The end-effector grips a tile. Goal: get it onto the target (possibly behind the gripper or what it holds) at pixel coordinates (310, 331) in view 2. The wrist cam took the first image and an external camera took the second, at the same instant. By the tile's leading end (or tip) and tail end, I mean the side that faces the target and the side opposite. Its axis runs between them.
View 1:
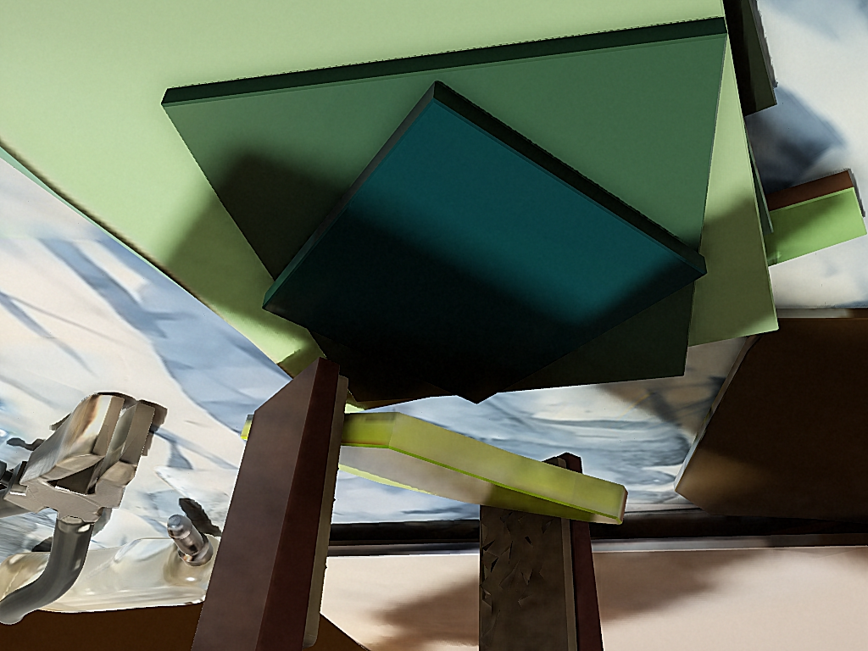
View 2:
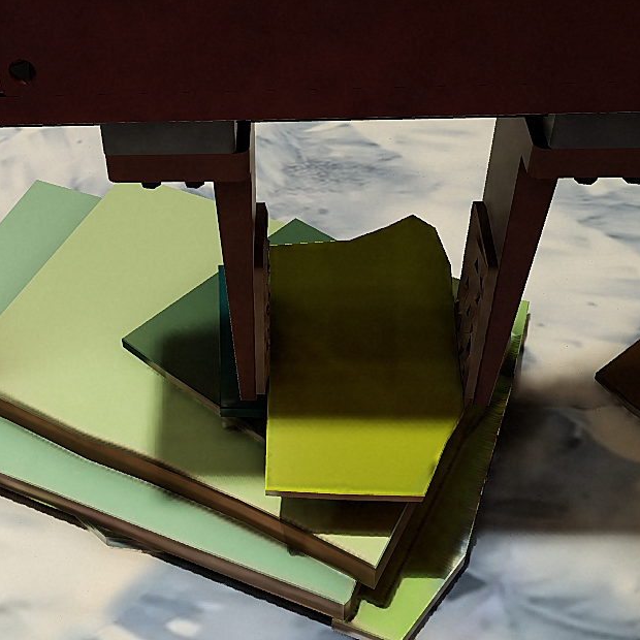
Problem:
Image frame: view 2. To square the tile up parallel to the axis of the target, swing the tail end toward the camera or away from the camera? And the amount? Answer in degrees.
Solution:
21° away

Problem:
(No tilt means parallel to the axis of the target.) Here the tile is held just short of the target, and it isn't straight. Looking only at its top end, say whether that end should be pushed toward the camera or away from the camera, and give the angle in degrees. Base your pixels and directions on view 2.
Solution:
Away from the camera, 21°

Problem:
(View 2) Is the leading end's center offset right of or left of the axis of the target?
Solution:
Right

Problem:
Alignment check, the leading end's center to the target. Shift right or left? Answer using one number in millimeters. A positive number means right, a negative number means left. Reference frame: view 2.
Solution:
-12.3

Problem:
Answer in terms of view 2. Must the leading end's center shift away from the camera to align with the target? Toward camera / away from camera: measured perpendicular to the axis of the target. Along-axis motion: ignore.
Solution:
Yes

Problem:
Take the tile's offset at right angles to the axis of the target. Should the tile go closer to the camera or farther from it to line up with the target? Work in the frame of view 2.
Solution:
Farther

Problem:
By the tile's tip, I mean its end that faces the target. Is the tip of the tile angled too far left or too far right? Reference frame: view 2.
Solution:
Too far left

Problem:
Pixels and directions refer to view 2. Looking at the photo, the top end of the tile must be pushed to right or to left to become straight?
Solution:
left
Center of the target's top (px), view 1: (461, 291)
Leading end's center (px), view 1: (425, 451)
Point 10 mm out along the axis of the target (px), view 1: (458, 344)
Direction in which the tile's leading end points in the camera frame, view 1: [0.26, -0.93, 0.28]
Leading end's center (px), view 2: (361, 353)
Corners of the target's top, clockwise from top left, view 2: (218, 263), (403, 260), (422, 412), (207, 412)
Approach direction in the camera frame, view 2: [0.11, 0.72, 0.68]
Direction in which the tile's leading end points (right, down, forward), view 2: [0.12, 0.43, 0.89]
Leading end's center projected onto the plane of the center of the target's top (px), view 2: (358, 399)
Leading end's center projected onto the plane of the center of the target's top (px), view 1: (431, 372)

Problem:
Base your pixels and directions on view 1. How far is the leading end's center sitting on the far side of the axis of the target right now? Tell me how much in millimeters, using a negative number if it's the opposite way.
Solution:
25.6
